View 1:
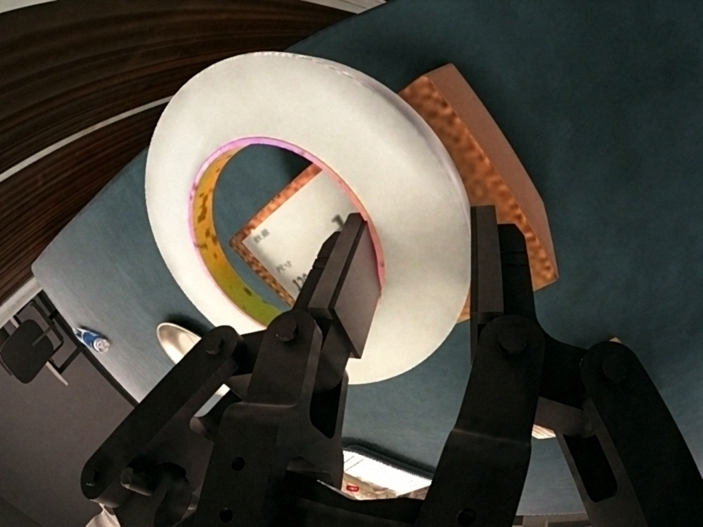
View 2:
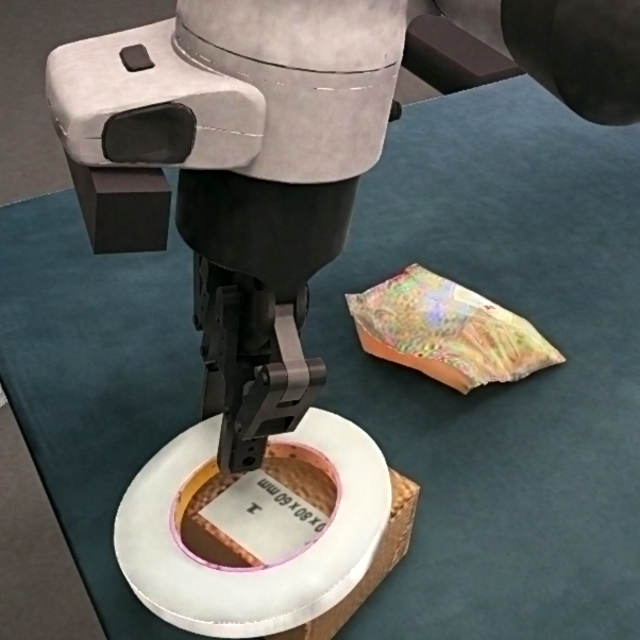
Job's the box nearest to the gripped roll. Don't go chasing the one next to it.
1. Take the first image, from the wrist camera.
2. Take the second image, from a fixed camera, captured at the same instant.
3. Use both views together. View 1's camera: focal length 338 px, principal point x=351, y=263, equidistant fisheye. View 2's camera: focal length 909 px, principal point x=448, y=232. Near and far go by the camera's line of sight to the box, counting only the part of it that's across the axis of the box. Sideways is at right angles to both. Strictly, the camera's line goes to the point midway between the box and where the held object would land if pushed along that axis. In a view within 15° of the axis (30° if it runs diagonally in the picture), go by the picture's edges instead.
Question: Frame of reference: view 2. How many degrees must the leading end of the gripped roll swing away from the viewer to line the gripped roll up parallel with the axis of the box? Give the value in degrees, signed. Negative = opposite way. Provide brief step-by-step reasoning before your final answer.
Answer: Leading end at x=261, y=514
10 mm back along its center line: x=259, y=500
If it were straight, that would be at x=260, y=500
The difference has a component of 0.4 px away from the viewer
At about 1.74 px/mm, that's 0.4 / 1.74 = 0.2 mm
Its rear end leans asin(0.2 / 10) = 1° that way, so its leading end points toward the viewer
So: +1

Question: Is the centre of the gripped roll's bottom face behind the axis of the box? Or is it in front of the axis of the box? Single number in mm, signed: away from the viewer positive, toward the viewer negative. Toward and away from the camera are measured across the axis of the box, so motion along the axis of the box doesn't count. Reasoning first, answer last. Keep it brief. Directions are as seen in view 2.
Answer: View 2: leading end at x=261, y=514, box at x=281, y=484
View 1: leading end at x=293, y=242, box at x=373, y=261
Let g be the gap along the axis, d the offset away from view 2's camera, and s the offset to the right in view 2
s ≈ -10.0 mm
In view 2 it looks -13.1 mm out along the axis: 0.63 g + 0.77 d + 0.01 s = -13.1
In view 1 it looks 6.5 mm out along the axis: 0.64 g - 0.24 d + 0.73 s = 6.5
Solving: g = 11.7 mm, d = -26.4 mm
So: -26.4
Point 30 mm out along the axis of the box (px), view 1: x=345, y=315
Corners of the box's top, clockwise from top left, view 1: x=226, y=244, x=419, y=66, x=563, y=283, x=347, y=363
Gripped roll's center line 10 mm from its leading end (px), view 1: x=280, y=256
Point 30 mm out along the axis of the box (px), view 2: x=279, y=443
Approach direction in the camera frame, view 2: [-0.08, 0.81, 0.58]
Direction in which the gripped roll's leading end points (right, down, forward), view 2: [-0.01, 0.82, 0.57]
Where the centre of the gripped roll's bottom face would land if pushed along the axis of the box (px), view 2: x=262, y=530
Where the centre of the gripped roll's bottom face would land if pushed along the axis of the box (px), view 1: x=308, y=225

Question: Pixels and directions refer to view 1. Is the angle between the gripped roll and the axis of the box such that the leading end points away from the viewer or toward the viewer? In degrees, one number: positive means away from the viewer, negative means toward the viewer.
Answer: +4

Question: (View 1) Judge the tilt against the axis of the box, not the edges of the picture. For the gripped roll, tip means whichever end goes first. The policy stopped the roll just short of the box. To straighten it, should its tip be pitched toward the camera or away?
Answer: Its tip should be pitched toward the camera.
